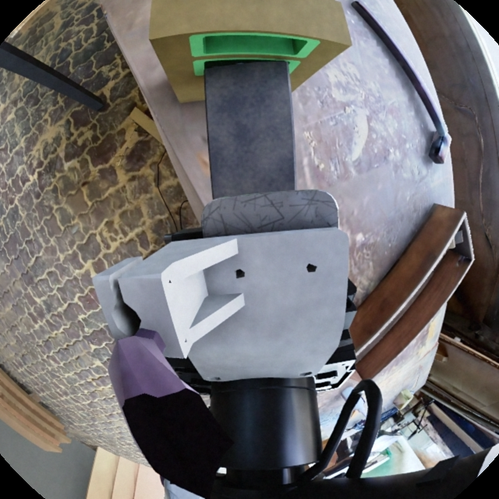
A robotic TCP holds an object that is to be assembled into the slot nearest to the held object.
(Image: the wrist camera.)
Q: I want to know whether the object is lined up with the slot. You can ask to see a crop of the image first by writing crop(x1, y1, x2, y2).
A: crop(160, 20, 380, 240)
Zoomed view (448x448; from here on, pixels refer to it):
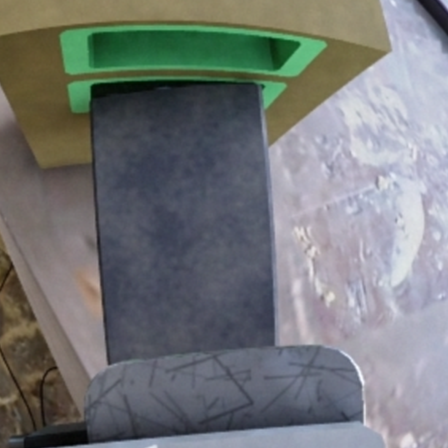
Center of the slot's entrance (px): [176, 92]
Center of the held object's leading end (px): [176, 95]
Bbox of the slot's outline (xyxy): [89, 83, 267, 108]
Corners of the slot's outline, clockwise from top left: [89, 83], [267, 84], [248, 106], [91, 108]
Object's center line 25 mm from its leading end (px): [180, 156]
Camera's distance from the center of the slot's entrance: 17.7 cm
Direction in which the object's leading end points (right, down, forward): [-0.06, -0.93, -0.36]
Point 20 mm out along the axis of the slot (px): [180, 140]
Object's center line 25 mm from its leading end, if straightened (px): [181, 156]
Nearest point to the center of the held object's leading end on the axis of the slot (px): [176, 95]
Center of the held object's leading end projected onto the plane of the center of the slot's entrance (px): [176, 93]
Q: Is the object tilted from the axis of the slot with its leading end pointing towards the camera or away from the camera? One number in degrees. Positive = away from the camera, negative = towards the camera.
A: 0
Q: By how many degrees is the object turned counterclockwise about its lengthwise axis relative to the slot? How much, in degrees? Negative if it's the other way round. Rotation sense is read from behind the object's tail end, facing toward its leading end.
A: 14
